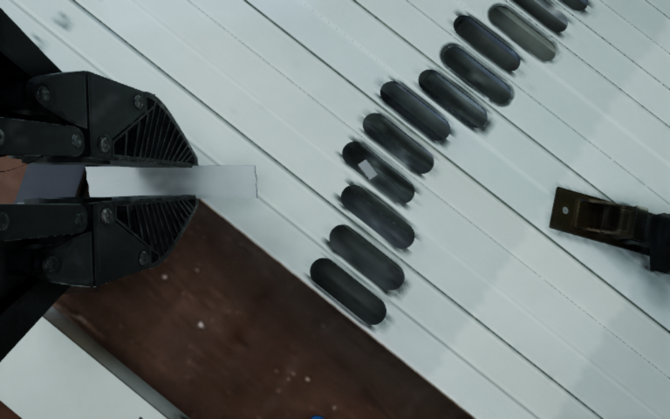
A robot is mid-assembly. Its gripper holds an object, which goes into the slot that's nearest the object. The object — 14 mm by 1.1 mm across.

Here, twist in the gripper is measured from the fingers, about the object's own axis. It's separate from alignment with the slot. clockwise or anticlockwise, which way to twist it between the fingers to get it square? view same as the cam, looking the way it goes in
clockwise
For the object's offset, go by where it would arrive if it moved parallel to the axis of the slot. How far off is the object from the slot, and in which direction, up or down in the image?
1 mm down
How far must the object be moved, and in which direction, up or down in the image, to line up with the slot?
1 mm up
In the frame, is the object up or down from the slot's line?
It's down from the line in the frame.
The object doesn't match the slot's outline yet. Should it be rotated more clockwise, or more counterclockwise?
It should be rotated more clockwise.
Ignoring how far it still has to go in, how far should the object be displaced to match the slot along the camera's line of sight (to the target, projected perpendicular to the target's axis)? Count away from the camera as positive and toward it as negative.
+9 mm
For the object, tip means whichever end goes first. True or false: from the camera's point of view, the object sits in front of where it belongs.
True
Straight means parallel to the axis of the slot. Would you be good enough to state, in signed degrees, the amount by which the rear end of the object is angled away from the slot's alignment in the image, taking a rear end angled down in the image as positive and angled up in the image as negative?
-12°
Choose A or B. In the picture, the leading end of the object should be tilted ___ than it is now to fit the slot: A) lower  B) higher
B
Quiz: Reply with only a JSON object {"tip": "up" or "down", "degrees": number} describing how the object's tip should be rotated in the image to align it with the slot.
{"tip": "up", "degrees": 12}
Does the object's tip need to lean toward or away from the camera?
It needs to lean toward the camera.
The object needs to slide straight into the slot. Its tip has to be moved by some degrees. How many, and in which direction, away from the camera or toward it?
10 degrees, toward the camera.
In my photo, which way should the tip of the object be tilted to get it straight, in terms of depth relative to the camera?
Toward the camera
